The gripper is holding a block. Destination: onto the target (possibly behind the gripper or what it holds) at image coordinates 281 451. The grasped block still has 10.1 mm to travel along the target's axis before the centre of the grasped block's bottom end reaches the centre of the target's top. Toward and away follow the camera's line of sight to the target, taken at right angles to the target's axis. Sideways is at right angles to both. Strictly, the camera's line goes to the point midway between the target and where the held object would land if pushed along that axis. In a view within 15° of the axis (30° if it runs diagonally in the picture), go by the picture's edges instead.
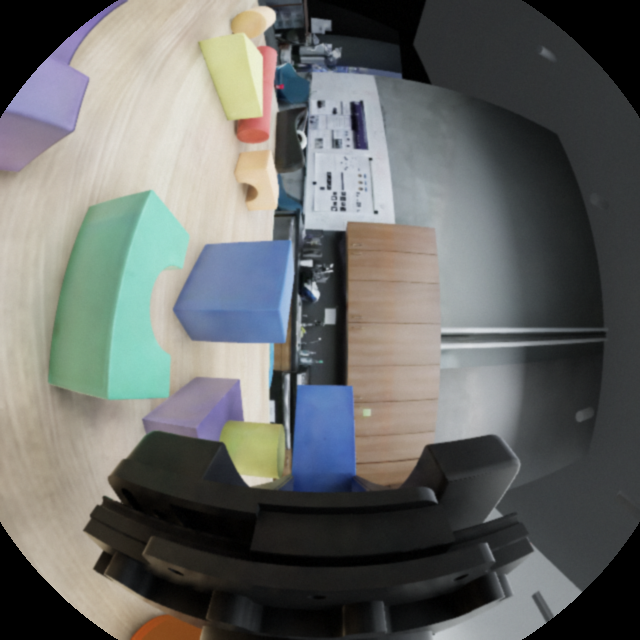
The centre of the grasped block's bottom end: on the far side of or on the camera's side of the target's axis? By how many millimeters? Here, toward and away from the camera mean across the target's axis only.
Unclear from this view: probably between 2 mm to the far side and 21 mm to the far side. I'd look again from closer, or from another side.
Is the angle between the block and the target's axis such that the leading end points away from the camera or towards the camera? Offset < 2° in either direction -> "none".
none
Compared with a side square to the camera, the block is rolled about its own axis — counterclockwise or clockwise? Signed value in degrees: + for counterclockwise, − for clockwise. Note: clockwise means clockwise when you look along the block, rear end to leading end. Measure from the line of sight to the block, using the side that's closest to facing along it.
-10
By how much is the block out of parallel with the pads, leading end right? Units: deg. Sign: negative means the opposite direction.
-90
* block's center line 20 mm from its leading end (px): [326, 452]
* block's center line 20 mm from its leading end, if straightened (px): [326, 452]
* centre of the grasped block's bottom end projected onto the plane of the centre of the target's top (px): [284, 451]
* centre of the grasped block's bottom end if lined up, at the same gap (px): [296, 452]
